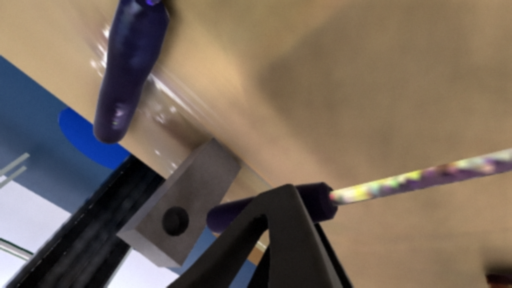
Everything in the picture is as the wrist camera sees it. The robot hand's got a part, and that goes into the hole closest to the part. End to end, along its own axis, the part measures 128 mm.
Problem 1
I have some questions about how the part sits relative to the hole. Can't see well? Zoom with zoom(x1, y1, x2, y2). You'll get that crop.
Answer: zoom(160, 178, 270, 288)
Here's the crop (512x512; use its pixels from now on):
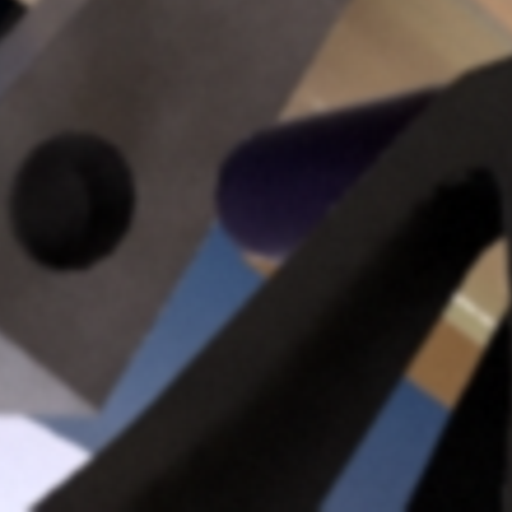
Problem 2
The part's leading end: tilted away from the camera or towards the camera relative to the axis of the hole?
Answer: towards
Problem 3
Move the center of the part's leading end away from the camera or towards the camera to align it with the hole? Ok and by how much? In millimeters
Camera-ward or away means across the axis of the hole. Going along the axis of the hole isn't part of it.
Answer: 3 mm towards
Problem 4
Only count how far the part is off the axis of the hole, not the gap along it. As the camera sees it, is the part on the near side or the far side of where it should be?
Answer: the far side
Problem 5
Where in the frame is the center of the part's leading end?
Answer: (255, 196)
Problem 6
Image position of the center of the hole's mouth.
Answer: (74, 199)
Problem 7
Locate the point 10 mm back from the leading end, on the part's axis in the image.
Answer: (327, 182)
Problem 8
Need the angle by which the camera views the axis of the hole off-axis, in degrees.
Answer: 27
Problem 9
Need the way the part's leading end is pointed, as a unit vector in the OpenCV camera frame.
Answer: [-0.77, 0.32, 0.55]
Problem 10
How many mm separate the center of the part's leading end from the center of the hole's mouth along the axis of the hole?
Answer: 31 mm
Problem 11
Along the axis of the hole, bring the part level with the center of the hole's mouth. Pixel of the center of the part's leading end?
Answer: (102, 231)
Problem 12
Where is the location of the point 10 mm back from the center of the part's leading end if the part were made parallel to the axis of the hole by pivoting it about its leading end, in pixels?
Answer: (318, 182)
